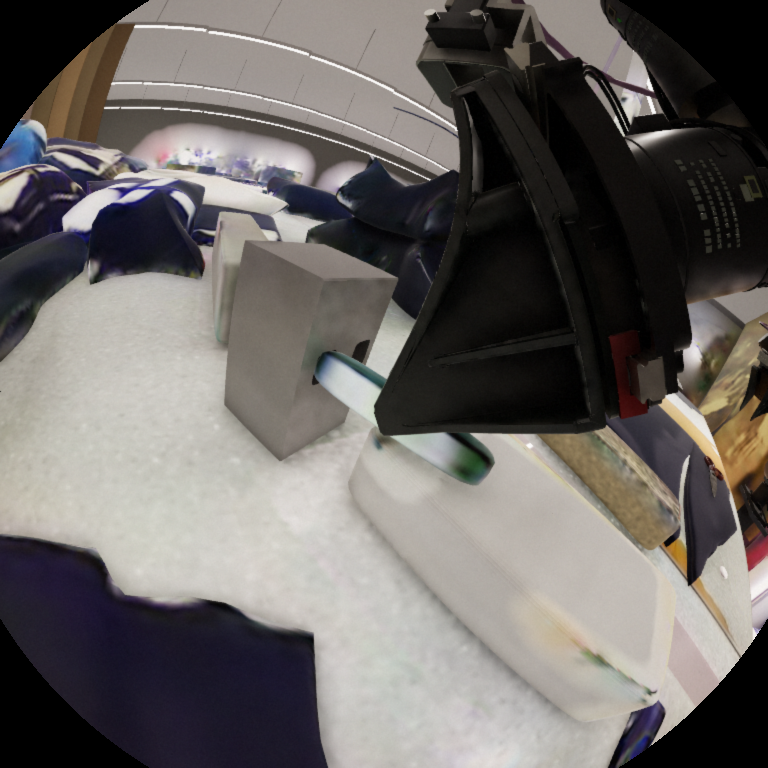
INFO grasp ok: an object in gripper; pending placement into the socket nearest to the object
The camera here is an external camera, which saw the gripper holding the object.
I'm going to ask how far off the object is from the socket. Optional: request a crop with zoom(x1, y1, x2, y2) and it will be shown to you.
zoom(260, 300, 400, 440)
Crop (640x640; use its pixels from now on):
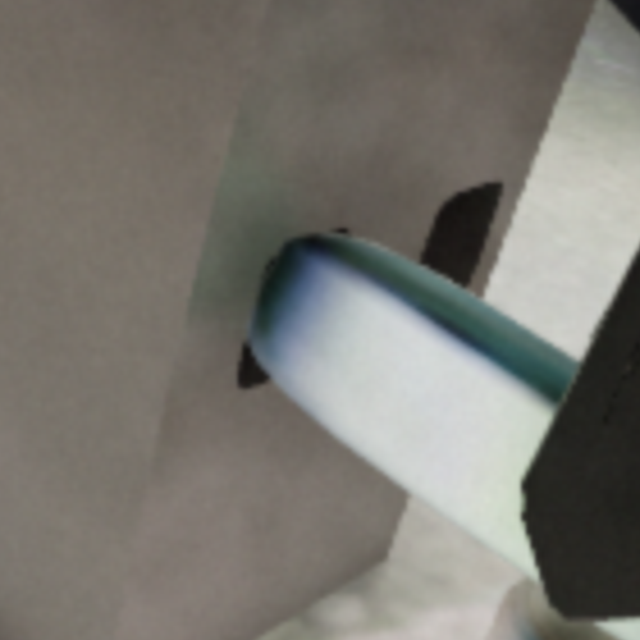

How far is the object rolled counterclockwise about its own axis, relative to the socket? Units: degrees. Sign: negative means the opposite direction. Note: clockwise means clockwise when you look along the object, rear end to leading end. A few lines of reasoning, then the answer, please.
Across its leading end, its midline runs from (255, 329) to (303, 227)
Matched to the socket, that would run from (264, 326) to (293, 228)
So it's rolled about 16° clockwise
Answer: -16

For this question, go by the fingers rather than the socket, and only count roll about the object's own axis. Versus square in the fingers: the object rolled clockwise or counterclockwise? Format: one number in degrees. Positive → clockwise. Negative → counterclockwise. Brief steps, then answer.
Across its leading end, its midline runs from (255, 329) to (303, 227)
Square in the fingers, that would run from (262, 328) to (296, 227)
So it's rolled about 11° clockwise
Answer: 11

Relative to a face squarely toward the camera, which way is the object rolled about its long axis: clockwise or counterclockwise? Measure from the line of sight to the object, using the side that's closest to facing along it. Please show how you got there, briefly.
Across its leading end, its midline runs from (255, 329) to (303, 227)
Square to the camera, that would run from (245, 327) to (312, 230)
So it's rolled about 19° counterclockwise
Answer: counterclockwise

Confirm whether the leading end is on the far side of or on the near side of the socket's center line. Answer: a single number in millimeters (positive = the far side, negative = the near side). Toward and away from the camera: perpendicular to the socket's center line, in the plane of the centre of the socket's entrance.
-8.2

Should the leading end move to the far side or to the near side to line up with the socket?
far side
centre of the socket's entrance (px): (293, 309)
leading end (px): (278, 278)
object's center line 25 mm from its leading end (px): (478, 416)
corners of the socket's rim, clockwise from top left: (268, 250), (358, 222), (315, 361), (229, 397)
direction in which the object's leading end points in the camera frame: [-0.80, -0.53, 0.29]
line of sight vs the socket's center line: 61 deg
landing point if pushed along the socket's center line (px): (269, 272)
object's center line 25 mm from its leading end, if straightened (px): (474, 417)
